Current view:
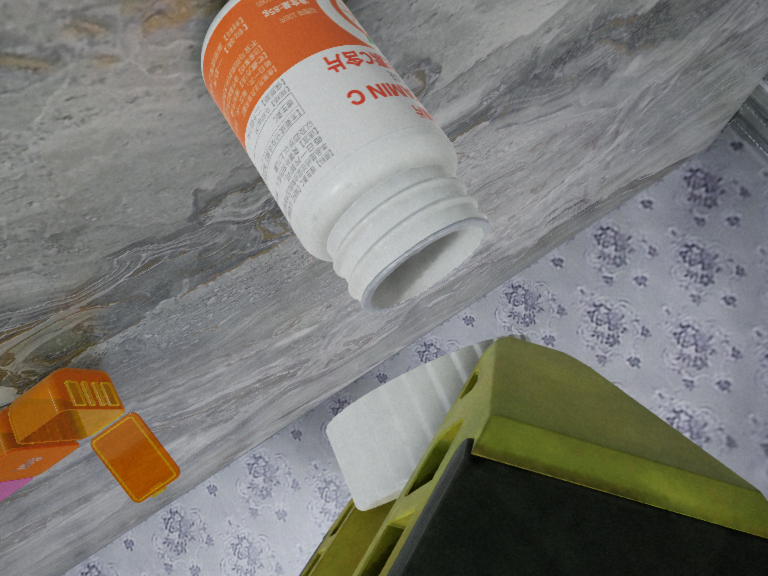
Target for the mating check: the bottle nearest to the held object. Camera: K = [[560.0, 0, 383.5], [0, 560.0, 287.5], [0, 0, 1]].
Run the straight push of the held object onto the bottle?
Not yet. Tilt the held object's back end 7° right and 4° to the far side, pivoting on its leading end. Shift the held object 13.4 mm right and 18.7 mm to the far side. Then guide it straight on.
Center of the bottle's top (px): (427, 270)
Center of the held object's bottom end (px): (428, 387)
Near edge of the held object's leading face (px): (409, 370)
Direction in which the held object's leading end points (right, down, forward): [-0.39, -0.85, 0.36]
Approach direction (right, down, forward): [-0.52, -0.80, 0.29]
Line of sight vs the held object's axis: 80°
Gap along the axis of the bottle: 24.6 mm
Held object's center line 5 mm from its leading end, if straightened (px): (443, 410)
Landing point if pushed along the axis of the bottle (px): (362, 283)
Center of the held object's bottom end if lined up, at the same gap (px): (488, 358)
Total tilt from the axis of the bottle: 9°
